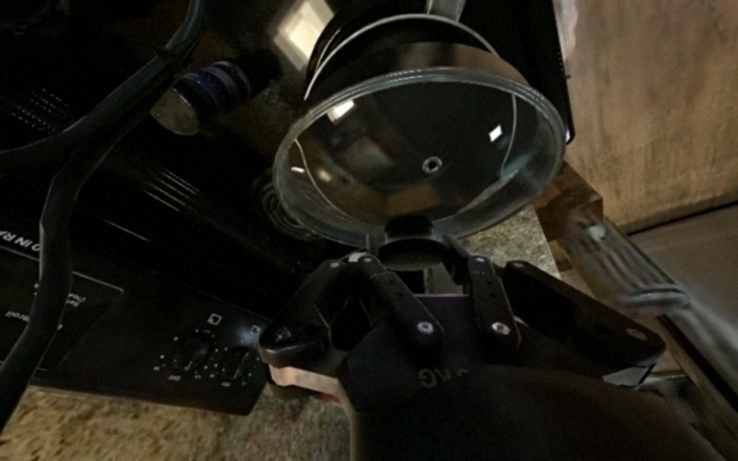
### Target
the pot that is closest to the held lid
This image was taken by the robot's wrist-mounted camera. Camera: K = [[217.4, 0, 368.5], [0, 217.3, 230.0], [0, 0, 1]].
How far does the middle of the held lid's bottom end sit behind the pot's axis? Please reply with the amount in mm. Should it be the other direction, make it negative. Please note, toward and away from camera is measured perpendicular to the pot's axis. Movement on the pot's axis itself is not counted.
-0.1
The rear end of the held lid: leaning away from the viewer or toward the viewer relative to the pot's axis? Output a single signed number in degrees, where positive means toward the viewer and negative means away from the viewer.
-19
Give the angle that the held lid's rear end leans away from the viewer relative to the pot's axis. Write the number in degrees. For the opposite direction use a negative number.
19
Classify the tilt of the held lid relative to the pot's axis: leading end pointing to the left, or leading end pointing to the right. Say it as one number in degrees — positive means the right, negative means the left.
-1
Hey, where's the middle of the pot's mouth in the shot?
(401, 157)
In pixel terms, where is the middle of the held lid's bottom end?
(403, 176)
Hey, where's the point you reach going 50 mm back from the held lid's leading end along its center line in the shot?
(408, 226)
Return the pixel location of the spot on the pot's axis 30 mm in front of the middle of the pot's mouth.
(402, 172)
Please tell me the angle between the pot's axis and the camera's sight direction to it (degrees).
27 degrees
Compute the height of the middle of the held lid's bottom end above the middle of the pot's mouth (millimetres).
36.5 mm
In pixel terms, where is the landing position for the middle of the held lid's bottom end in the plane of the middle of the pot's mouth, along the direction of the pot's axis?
(402, 156)
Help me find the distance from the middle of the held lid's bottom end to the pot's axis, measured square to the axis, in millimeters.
1.0 mm
